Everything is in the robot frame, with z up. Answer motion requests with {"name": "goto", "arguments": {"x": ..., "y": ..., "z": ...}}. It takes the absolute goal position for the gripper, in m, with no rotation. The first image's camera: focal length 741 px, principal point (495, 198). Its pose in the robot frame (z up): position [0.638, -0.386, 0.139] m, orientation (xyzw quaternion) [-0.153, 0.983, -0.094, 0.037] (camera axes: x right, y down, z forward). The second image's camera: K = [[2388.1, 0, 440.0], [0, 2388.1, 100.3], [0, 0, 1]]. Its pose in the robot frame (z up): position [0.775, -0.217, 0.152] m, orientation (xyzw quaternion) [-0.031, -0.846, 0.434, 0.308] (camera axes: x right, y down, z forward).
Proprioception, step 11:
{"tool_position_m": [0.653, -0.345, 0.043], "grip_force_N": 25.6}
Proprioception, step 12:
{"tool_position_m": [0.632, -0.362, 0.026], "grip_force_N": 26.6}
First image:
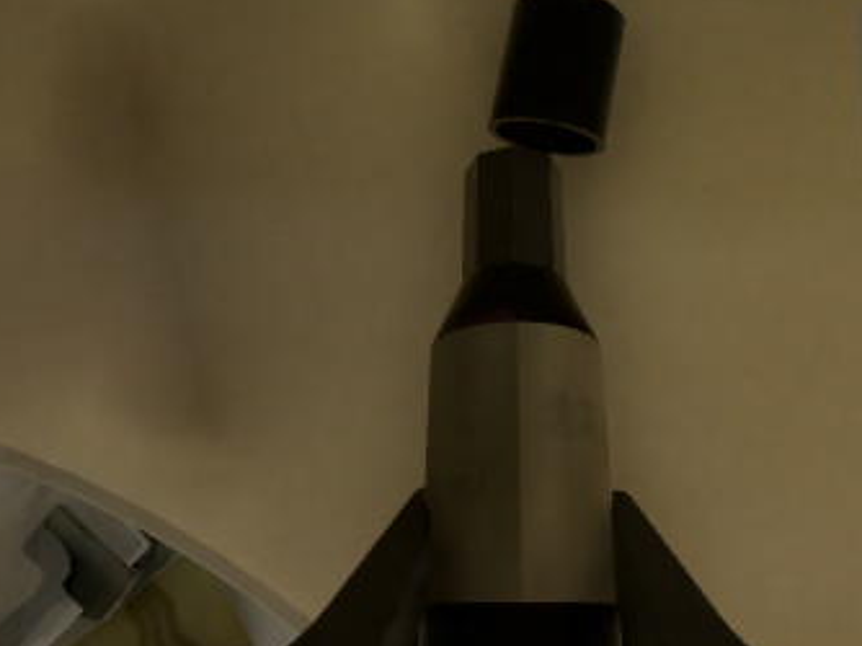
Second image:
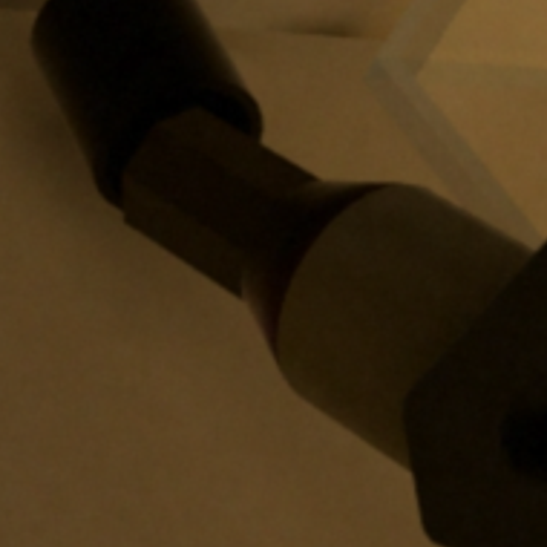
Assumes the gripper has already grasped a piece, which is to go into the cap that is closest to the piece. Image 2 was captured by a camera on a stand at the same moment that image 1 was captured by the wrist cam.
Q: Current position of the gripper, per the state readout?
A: [0.632, -0.362, 0.026]

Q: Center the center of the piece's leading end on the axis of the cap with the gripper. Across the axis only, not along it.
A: {"name": "goto", "arguments": {"x": 0.628, "y": -0.363, "z": 0.024}}

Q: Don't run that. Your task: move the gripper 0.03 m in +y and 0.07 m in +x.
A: {"name": "goto", "arguments": {"x": 0.702, "y": -0.332, "z": 0.026}}

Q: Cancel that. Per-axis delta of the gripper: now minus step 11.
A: [-0.021, -0.017, -0.017]
